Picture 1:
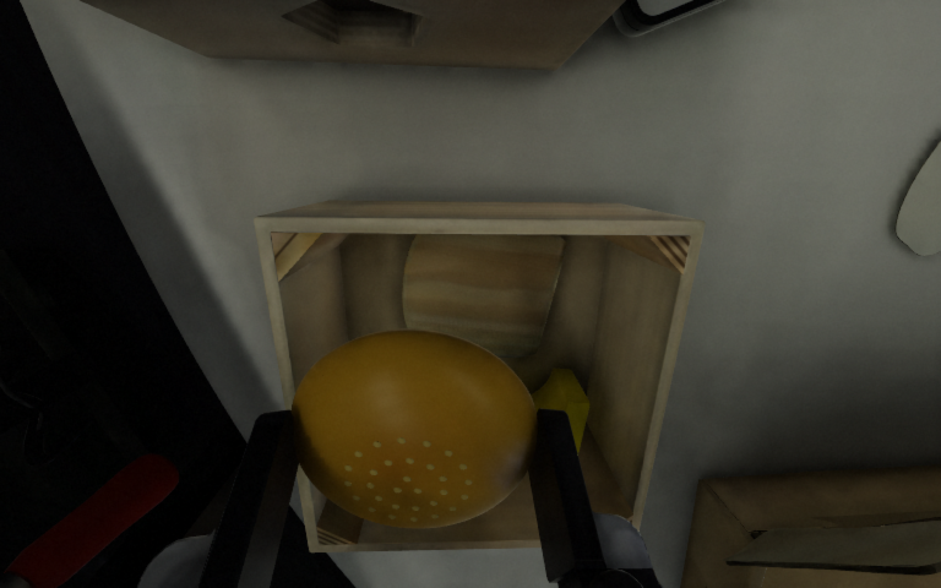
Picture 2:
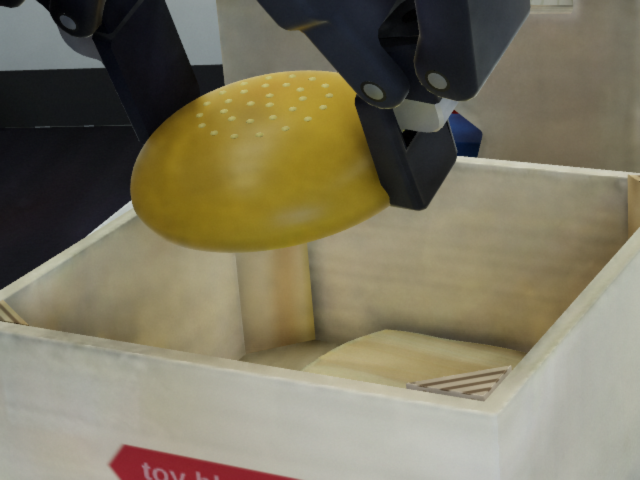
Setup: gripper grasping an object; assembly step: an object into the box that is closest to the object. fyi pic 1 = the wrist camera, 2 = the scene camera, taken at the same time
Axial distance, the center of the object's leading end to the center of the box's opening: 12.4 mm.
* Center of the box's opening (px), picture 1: [478, 411]
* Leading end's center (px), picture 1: [418, 421]
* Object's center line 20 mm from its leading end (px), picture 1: [408, 481]
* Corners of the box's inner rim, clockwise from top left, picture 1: [268, 231], [690, 234], [628, 539], [318, 545]
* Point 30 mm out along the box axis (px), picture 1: [484, 481]
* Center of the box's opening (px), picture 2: [345, 246]
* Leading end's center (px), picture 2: [281, 181]
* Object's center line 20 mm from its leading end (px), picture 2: [264, 107]
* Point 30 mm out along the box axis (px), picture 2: [335, 125]
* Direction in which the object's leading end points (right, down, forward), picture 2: [0.18, 0.86, 0.48]
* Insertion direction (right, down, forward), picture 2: [0.08, 0.92, 0.37]
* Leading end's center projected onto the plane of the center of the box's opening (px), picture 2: [285, 229]
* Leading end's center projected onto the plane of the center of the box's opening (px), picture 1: [422, 398]
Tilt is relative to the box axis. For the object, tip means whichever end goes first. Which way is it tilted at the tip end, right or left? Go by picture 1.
right
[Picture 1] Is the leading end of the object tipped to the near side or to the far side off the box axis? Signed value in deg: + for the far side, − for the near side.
-9
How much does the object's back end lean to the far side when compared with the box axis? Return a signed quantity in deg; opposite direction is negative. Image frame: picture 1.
9
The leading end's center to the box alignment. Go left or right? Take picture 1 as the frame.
Right
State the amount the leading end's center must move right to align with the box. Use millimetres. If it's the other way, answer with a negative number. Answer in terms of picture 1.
19.5
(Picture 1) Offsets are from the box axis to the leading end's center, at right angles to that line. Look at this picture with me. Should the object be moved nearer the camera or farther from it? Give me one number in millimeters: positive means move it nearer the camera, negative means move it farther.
-5.0 mm
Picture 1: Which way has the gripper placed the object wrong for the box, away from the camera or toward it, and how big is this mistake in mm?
Toward the camera, 5.0 mm.
